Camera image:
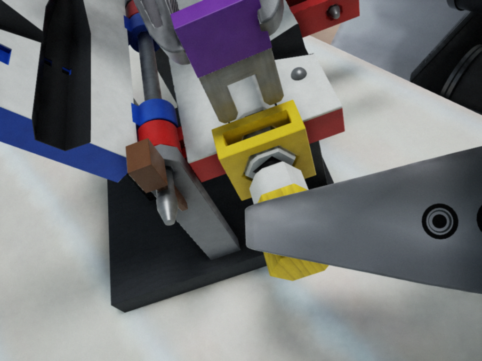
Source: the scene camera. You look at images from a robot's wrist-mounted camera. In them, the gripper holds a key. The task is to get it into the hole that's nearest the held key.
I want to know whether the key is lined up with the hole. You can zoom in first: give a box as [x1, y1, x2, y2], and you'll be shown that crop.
[130, 0, 380, 250]
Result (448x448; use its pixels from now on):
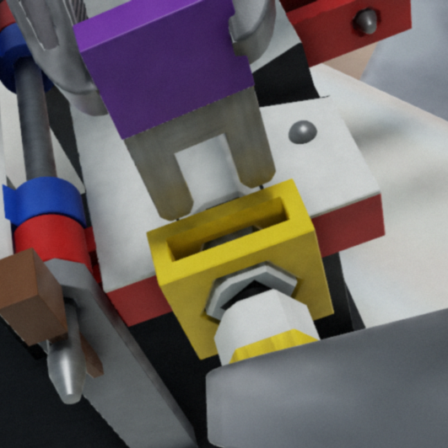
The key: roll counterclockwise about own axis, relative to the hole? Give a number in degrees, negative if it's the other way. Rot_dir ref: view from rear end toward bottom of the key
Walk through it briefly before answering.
Across its bottom, its midline runs from (166, 220) to (273, 176)
Matched to the hole, that would run from (166, 218) to (273, 178)
So it's rolled about 2° counterclockwise
Final answer: 2
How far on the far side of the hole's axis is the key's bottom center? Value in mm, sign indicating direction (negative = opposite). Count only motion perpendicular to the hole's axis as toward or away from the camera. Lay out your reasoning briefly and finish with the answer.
Bottom at (219, 198), hole at (226, 229)
Gap along the axis ≈ 5.0 mm
Pushed straight in, it lands at (225, 215)
Its miss has a component of 13.4 px to the far side
Scale that way ≈ 3.66 px/mm
Offset = 13.4 / 3.66 = 3.7 mm
Final answer: 3.7
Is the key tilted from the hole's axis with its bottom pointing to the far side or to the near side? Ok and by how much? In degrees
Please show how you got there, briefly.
Bottom at (219, 198)
30 mm back along its center line: (173, 74)
If it were straight, that would be at (173, 76)
The difference has a component of 2.0 px to the far side
At about 3.72 px/mm, that's 2.0 / 3.72 = 0.5 mm
Its rear end leans asin(0.5 / 30) = 1° that way, so its bottom points to the near side
Final answer: 1 deg to the near side
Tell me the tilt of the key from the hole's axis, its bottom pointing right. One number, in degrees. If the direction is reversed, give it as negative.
0
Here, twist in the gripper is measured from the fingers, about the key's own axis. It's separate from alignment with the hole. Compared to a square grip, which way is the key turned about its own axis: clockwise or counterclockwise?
Counterclockwise
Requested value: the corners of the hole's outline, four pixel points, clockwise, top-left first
(165, 239), (280, 196), (289, 218), (171, 262)
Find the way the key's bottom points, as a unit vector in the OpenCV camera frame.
[0.28, 0.55, 0.79]
